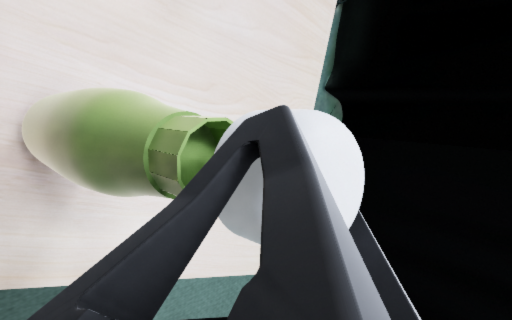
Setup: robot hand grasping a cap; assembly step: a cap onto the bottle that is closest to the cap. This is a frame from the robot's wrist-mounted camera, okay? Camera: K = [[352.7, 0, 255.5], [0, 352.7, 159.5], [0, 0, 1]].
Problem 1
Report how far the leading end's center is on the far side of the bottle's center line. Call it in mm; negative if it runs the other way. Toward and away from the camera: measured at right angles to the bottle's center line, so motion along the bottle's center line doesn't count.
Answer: -2

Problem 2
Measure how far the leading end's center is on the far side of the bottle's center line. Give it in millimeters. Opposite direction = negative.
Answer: -2

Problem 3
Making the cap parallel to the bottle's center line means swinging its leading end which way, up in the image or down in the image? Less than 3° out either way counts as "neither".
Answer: neither

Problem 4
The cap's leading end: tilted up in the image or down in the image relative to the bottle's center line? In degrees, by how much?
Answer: Down, 1.1°

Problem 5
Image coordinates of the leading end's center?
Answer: (262, 174)

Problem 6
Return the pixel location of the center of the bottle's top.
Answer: (217, 163)

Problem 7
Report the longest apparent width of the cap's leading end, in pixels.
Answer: 129 px

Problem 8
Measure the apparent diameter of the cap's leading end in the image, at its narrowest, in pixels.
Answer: 93 px

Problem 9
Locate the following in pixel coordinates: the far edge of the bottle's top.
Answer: (251, 170)

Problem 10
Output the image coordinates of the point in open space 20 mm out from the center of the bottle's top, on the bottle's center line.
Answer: (249, 170)

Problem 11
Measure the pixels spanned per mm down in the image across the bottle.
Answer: 2.5

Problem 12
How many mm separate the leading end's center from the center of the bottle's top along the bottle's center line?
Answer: 30 mm

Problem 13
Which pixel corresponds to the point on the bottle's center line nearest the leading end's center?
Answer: (267, 174)

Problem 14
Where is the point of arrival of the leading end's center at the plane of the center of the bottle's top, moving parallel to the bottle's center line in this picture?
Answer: (212, 163)
